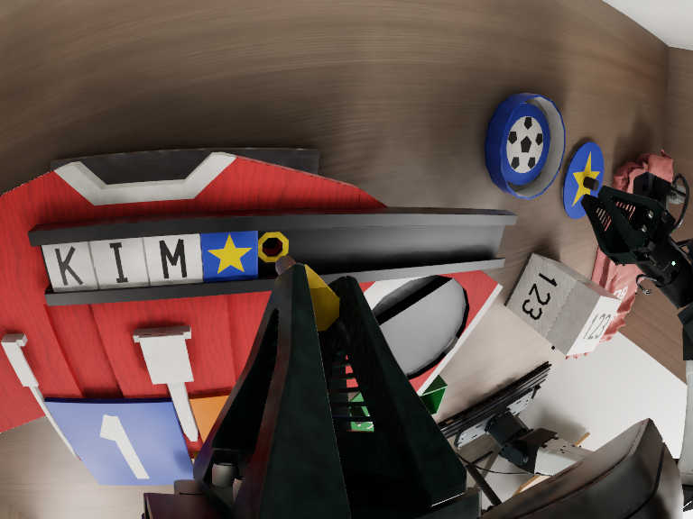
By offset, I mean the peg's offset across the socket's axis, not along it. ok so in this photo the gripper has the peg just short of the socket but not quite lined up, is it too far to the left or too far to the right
too far to the right
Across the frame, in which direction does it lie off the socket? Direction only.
right
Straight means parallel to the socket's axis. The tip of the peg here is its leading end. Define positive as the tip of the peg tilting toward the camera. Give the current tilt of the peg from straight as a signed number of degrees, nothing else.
-10
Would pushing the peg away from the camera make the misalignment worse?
No
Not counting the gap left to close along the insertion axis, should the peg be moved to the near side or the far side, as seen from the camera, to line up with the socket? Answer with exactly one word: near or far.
far
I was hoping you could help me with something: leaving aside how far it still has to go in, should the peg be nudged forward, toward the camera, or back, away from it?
back
